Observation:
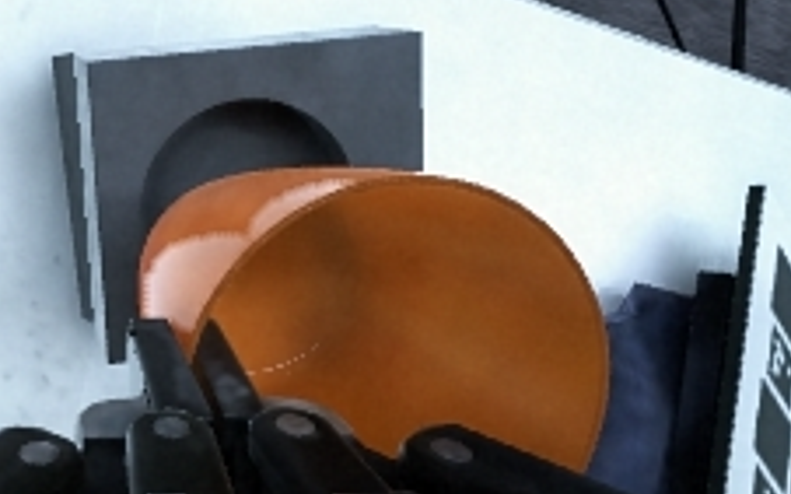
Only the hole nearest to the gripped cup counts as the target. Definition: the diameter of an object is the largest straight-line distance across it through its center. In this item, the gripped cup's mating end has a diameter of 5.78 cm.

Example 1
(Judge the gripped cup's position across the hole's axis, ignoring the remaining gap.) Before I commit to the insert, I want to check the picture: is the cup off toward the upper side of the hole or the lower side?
It's off toward the lower side in the picture.
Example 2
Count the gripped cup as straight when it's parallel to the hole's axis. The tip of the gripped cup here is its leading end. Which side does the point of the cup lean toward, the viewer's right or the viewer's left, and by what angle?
The viewer's left, 5°
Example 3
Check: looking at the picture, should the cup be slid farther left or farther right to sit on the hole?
Farther right
